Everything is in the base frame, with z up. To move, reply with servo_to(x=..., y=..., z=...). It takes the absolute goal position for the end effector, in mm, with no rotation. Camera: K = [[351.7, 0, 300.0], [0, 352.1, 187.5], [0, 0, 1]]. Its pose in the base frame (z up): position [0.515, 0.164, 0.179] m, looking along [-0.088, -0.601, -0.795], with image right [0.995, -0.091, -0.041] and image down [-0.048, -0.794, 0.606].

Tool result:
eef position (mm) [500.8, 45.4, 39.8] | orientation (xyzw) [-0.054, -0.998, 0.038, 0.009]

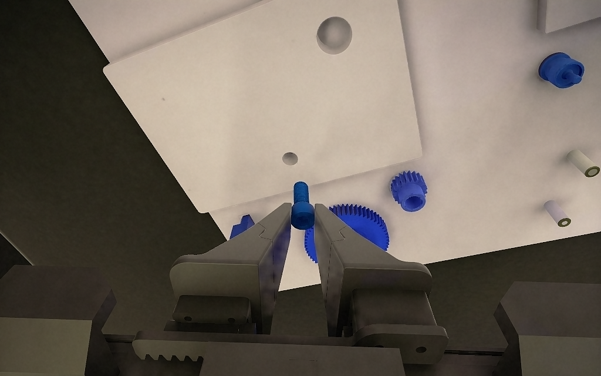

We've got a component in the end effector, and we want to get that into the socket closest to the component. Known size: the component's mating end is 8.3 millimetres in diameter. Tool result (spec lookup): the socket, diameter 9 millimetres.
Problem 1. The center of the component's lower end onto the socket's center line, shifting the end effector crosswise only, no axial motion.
servo_to(x=493.9, y=50.8, z=39.8)
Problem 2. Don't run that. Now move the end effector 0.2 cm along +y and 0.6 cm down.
servo_to(x=500.8, y=47.4, z=33.8)
